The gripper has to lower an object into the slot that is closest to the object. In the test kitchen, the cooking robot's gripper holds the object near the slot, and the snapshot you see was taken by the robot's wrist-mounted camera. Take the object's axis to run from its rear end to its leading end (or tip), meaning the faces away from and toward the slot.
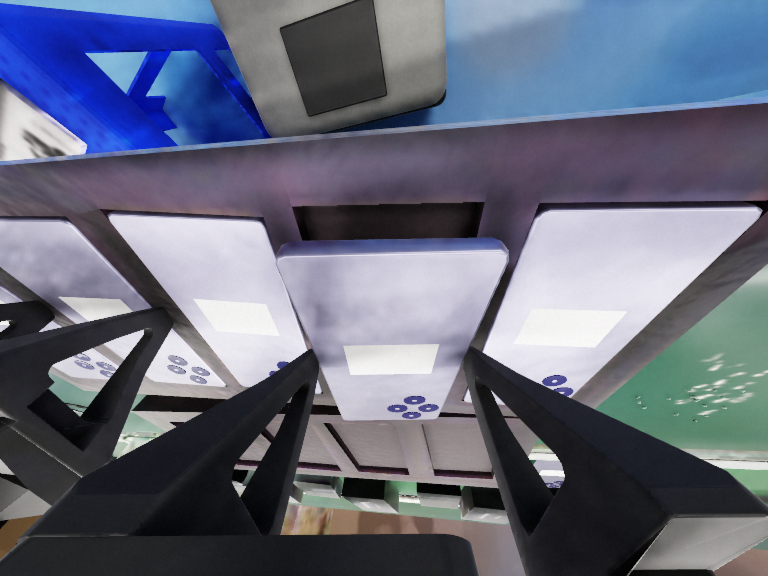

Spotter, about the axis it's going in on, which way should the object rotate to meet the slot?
Counterclockwise
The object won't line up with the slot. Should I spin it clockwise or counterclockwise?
Spin it 2° counterclockwise.
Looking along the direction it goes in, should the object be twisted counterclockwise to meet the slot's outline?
Yes.
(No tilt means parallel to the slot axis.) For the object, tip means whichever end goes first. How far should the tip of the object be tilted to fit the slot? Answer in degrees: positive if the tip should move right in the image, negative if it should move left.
+6°
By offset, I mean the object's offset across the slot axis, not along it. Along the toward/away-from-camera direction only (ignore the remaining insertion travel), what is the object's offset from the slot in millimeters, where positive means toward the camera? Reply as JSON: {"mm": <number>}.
{"mm": -3}
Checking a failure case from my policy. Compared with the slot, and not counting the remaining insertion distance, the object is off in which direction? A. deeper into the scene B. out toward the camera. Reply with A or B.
A
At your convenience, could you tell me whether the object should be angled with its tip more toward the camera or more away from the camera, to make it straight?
Away
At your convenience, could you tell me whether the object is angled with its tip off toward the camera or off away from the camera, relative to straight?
Toward
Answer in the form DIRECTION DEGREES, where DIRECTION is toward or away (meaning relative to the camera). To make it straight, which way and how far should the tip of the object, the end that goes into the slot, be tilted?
away 4
